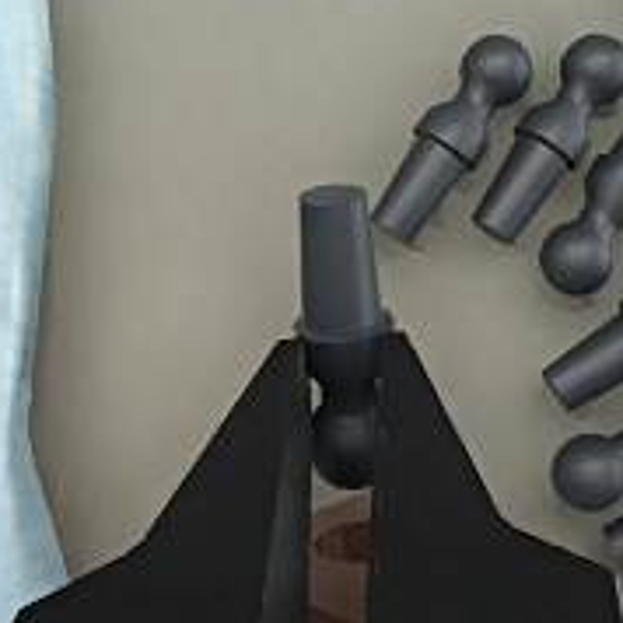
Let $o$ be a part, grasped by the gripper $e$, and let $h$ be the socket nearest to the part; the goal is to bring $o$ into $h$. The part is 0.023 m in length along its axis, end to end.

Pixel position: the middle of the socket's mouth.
[367, 540]
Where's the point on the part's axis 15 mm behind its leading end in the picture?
[341, 300]
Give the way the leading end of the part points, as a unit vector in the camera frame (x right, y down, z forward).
[0.05, 0.94, 0.33]
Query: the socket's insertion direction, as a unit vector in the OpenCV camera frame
[0.05, 0.99, 0.15]
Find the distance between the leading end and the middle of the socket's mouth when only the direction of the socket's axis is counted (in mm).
4.6
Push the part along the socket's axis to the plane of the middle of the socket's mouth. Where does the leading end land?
[360, 543]
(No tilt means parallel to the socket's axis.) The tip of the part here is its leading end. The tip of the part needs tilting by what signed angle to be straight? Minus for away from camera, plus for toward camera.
+11°
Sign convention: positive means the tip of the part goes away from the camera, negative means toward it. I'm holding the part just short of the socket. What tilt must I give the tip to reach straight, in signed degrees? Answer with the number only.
-11
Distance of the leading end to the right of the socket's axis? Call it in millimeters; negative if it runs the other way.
-0.5
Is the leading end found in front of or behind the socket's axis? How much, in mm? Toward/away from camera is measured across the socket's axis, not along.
0.4 mm in front
